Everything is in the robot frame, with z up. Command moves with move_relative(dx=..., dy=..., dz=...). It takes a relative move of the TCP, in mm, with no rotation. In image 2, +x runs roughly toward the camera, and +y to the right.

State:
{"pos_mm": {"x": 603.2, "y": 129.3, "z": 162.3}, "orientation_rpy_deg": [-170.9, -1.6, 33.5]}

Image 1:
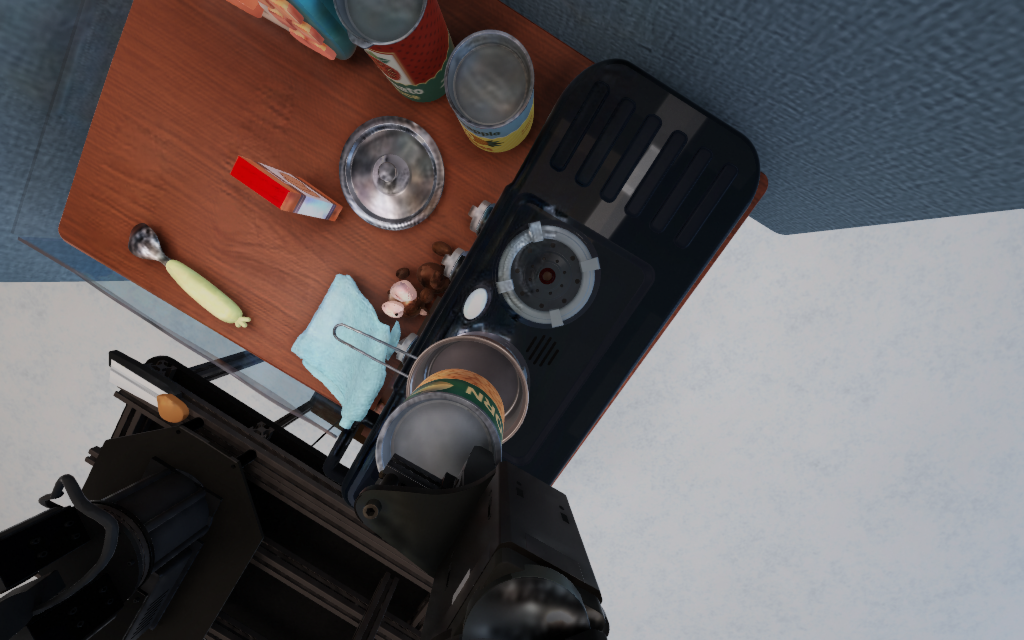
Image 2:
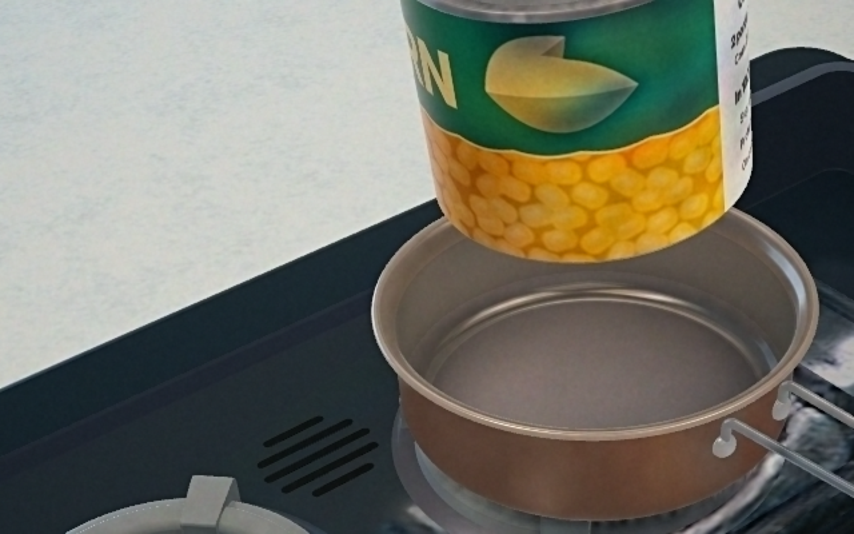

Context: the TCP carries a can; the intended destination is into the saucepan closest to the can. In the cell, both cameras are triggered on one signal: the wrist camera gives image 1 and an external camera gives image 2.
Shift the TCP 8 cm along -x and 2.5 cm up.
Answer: move_relative(dx=-80.0, dy=0.0, dz=25.0)
